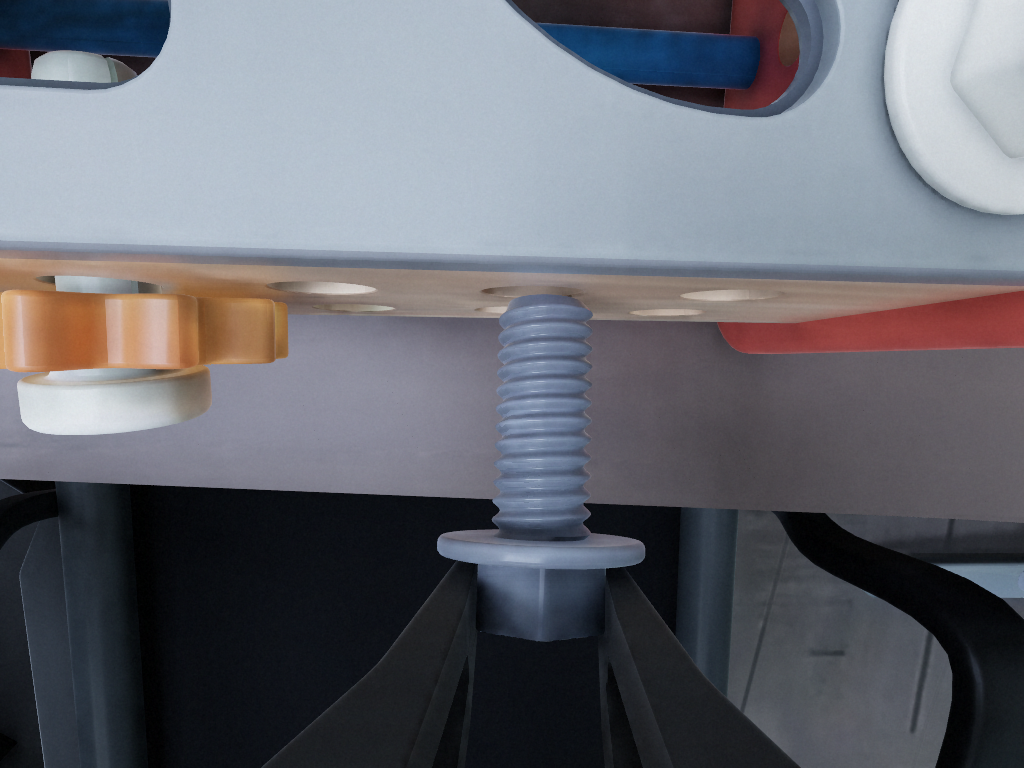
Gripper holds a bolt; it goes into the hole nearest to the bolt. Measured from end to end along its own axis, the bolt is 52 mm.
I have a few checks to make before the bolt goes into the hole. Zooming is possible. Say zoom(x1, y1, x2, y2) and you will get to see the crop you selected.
zoom(250, 220, 730, 700)
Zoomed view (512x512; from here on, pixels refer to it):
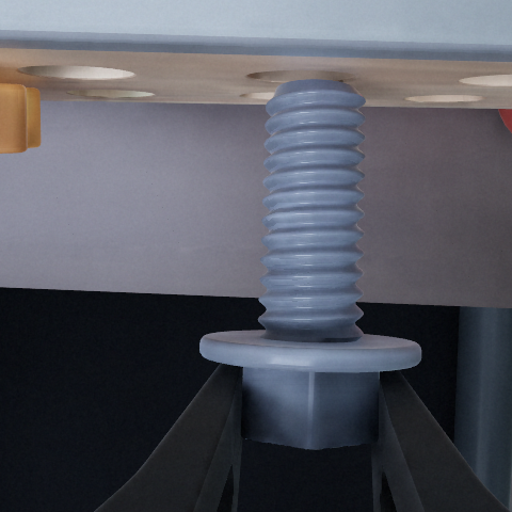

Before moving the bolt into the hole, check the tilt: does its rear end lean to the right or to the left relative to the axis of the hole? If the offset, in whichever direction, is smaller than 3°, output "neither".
neither

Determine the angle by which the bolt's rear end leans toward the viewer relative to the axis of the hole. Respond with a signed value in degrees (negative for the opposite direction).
10

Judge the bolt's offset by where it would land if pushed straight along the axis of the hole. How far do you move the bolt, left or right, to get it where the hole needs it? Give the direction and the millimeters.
2.8 mm left

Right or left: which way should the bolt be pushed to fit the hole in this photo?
It should be pushed to the left.

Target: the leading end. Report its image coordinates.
[318, 90]

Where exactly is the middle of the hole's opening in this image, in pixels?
[301, 76]

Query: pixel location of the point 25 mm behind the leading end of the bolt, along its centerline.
[315, 248]

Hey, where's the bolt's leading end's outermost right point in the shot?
[364, 91]

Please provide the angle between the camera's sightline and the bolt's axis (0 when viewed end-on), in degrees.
74

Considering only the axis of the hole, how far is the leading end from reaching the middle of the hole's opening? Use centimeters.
0.22 cm

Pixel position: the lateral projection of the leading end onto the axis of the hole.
[301, 90]

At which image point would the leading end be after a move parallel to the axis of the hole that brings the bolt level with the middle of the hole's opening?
[318, 76]
